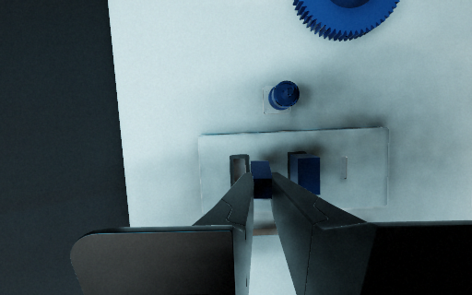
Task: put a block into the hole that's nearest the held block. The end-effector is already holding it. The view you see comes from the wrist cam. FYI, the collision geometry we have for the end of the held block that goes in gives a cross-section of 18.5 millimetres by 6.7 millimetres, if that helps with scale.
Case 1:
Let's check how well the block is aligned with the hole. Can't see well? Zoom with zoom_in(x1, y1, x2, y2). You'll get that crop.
zoom_in(200, 100, 300, 200)
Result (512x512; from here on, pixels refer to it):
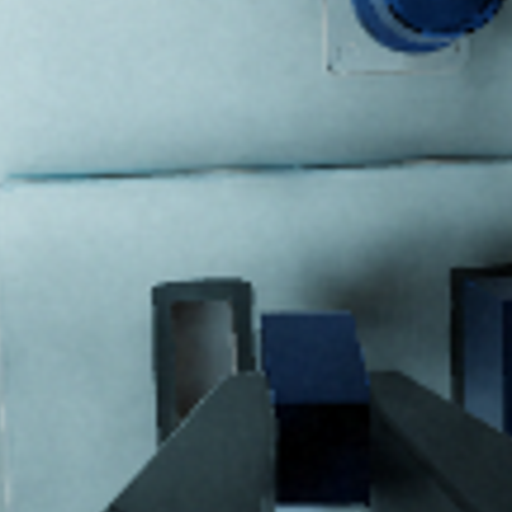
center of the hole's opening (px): (205, 379)
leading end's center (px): (296, 389)
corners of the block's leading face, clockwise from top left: (267, 310), (325, 309), (326, 467), (268, 468)
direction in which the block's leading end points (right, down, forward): [0.01, -0.10, 1.00]
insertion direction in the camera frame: [-0.01, -0.10, 0.99]
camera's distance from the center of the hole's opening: 13.3 cm
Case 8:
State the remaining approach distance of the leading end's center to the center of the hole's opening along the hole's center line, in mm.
Hard to tell when looking along the axis: roughly 0 to 10 mm. A side view would help.
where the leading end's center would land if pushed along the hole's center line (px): (290, 376)
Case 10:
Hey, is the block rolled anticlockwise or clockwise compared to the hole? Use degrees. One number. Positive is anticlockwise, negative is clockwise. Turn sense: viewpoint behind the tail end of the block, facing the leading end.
-1.8
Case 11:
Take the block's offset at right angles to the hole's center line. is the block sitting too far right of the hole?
yes
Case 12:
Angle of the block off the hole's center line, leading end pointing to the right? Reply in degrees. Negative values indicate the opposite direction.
0.9
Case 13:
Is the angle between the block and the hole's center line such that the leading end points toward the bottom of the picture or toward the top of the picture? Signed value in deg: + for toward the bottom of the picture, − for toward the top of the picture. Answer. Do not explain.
0.1
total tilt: 0.9°
